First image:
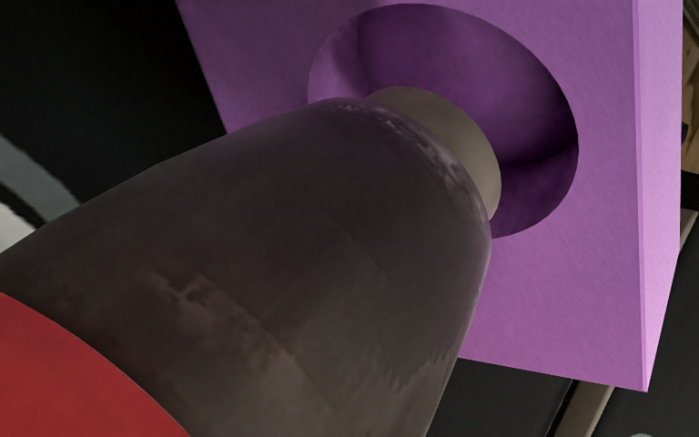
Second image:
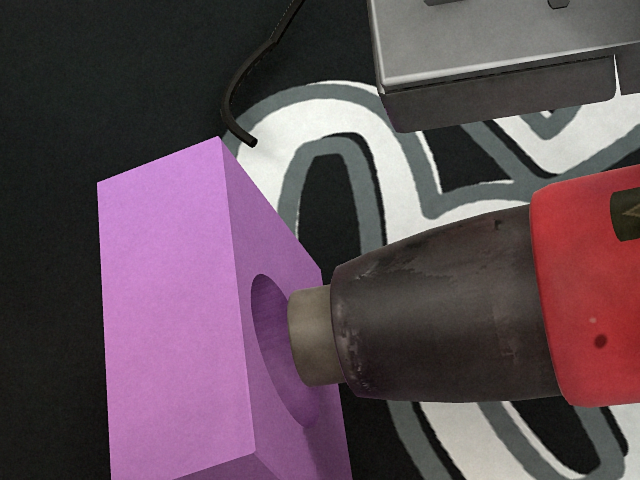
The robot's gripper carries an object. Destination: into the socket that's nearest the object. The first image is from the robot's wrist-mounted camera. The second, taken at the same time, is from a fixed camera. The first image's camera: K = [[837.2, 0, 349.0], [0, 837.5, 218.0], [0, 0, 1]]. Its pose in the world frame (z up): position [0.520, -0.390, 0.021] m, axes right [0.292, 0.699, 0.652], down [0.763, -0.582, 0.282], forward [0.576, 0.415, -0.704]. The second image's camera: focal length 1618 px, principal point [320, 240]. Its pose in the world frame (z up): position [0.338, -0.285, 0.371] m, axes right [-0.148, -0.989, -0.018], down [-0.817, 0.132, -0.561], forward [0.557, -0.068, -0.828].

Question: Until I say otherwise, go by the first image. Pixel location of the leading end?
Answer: [423, 163]
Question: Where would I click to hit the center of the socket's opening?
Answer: [435, 133]
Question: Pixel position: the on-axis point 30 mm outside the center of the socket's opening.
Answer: [372, 240]
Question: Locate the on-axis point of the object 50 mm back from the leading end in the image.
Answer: [257, 332]
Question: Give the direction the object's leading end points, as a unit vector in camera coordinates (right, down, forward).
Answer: [0.54, -0.54, 0.65]
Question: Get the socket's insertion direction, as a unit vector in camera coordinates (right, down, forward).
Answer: [0.41, -0.64, 0.65]
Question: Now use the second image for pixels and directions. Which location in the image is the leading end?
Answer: [300, 339]
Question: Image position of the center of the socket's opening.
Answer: [286, 350]
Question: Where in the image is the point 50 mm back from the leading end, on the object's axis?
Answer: [451, 314]
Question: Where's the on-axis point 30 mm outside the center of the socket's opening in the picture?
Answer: [371, 321]
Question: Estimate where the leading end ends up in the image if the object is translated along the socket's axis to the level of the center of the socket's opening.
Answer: [286, 344]
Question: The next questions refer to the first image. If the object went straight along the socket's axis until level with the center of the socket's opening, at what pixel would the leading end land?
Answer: [432, 146]
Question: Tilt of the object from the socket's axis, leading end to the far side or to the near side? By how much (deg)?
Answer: far side, 1°
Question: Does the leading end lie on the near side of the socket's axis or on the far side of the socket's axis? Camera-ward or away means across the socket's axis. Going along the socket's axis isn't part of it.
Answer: far side
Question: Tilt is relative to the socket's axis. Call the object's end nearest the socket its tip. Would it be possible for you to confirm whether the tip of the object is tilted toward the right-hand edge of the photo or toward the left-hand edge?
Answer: It is tilted toward the right-hand edge.
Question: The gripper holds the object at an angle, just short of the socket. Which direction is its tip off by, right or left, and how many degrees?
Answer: Right, 10 degrees
